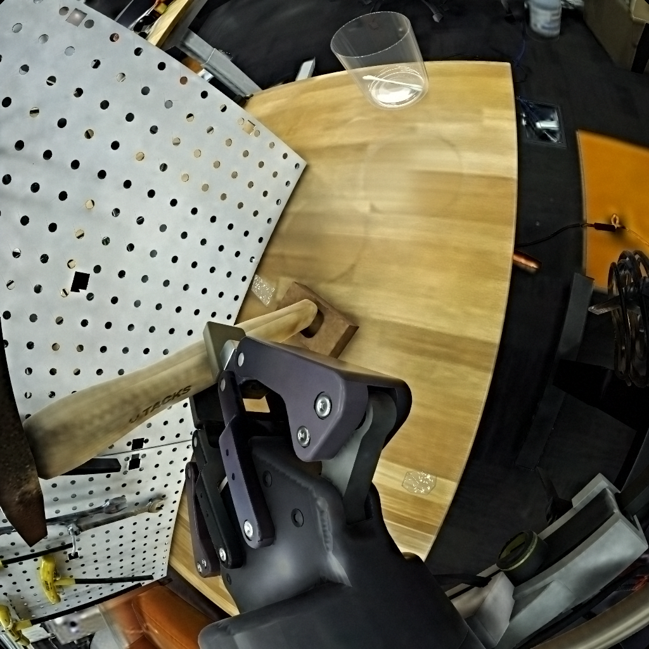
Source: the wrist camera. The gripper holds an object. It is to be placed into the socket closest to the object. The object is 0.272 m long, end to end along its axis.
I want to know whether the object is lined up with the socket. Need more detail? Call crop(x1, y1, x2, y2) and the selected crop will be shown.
crop(180, 230, 330, 380)
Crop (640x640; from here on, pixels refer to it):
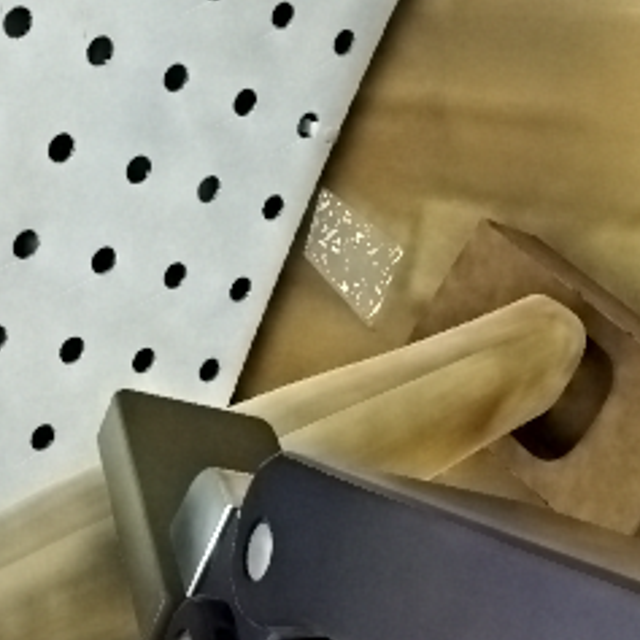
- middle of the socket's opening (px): [558, 394]
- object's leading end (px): [536, 355]
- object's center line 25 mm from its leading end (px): [494, 375]
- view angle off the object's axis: 22.1°
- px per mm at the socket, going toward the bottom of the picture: 4.4
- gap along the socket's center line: 12 mm

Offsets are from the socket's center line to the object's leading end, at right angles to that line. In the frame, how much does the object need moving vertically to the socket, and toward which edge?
8 mm, toward the bottom edge

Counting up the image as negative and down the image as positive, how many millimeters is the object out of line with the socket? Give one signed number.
-8 mm

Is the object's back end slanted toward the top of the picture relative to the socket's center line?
no

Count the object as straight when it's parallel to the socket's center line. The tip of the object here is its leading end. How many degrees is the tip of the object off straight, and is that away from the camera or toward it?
13.4°, away from the camera

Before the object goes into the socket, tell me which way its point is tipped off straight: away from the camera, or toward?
Away
